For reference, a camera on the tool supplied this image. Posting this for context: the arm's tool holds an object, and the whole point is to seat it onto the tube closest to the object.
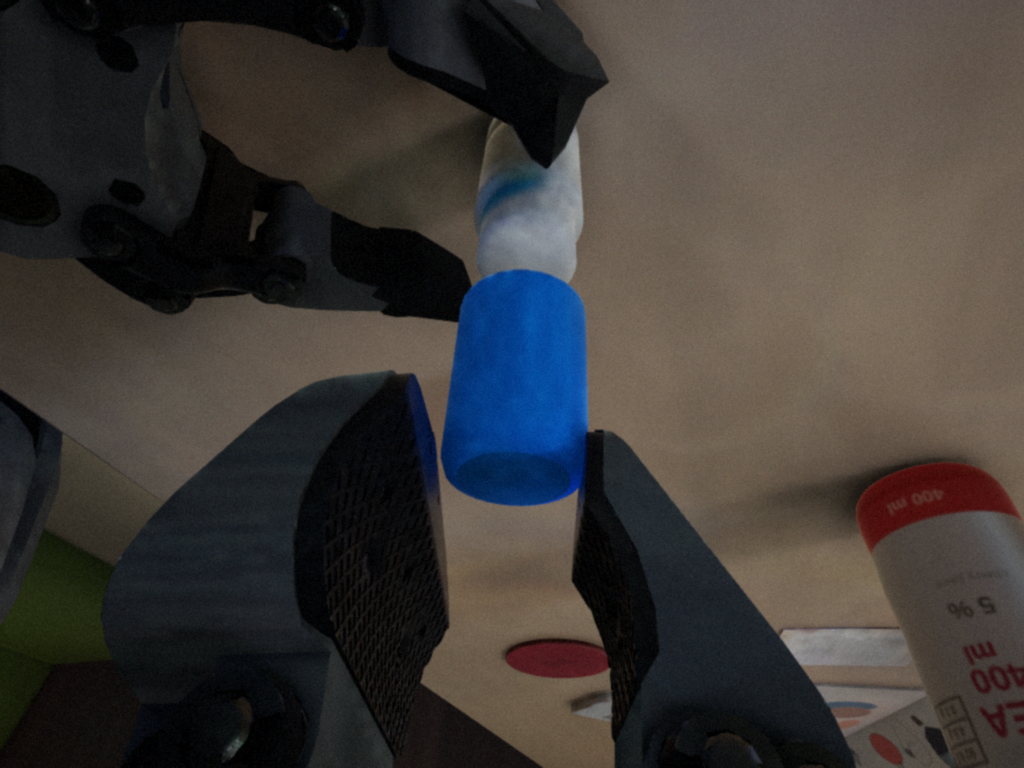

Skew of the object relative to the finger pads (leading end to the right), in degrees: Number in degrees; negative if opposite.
1
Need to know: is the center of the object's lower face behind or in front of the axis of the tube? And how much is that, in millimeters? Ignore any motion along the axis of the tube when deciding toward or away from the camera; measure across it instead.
behind, 0.4 mm
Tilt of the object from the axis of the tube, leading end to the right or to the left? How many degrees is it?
0°
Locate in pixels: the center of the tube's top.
(526, 264)
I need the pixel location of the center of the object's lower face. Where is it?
(522, 316)
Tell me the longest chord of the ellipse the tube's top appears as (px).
101 px
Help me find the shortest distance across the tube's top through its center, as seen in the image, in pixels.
84 px
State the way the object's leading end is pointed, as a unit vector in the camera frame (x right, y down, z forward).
[0.05, -0.80, 0.60]
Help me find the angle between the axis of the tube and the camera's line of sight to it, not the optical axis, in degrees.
35°
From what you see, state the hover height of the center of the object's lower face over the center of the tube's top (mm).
16.8 mm
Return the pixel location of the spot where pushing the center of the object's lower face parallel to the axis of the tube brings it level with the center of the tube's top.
(525, 266)
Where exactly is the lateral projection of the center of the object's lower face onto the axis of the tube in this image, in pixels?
(523, 315)
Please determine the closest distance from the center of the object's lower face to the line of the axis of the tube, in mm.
0.4 mm
